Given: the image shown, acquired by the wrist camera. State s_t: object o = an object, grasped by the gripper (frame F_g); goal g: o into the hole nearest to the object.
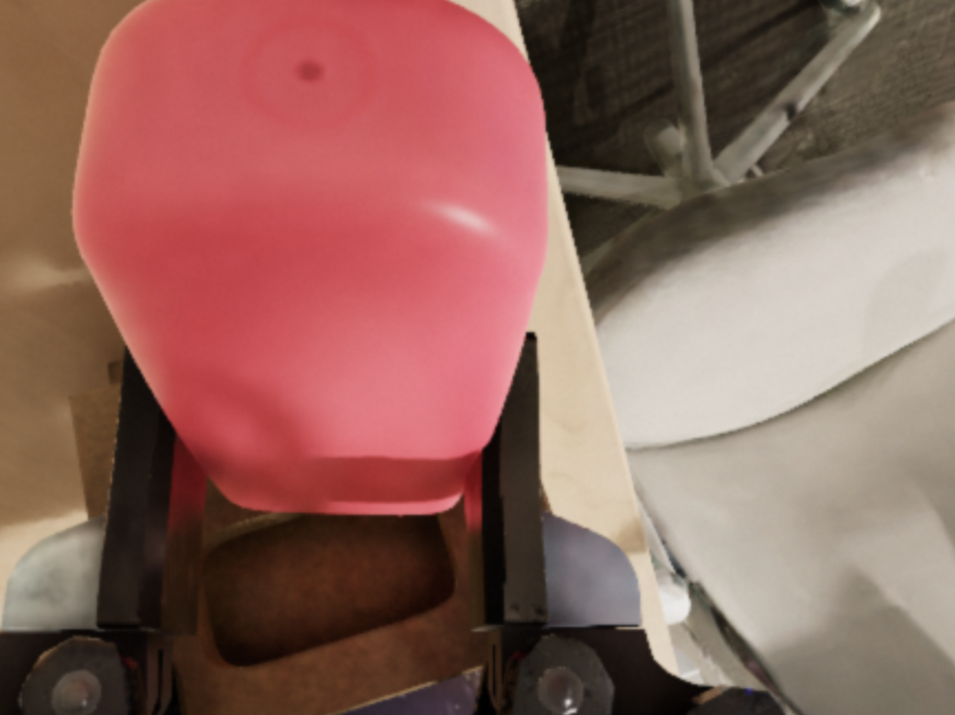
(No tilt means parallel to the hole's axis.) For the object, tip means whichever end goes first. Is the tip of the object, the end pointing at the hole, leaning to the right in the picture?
No

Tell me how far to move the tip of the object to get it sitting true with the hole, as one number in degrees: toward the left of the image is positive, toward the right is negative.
-3.0°

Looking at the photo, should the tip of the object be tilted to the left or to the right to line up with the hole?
To the right.

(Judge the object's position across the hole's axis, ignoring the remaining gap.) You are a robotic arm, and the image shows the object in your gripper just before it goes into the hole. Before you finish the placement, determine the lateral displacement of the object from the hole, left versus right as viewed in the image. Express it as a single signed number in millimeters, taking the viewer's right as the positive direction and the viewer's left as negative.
+3.3 mm

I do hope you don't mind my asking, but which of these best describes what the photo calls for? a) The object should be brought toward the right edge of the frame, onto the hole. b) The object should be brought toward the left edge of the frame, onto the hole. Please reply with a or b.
b

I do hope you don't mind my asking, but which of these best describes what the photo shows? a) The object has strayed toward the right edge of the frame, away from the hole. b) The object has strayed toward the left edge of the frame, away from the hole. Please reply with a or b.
a

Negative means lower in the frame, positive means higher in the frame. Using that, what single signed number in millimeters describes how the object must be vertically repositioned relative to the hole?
-19.5 mm

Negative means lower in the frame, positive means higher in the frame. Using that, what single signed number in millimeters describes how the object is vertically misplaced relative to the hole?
+19.5 mm

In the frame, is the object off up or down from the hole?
up

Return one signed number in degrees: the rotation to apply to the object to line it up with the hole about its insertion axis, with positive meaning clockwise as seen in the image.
-17.3

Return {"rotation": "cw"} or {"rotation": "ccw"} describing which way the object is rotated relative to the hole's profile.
{"rotation": "cw"}

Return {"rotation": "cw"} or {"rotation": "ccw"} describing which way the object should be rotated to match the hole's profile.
{"rotation": "ccw"}
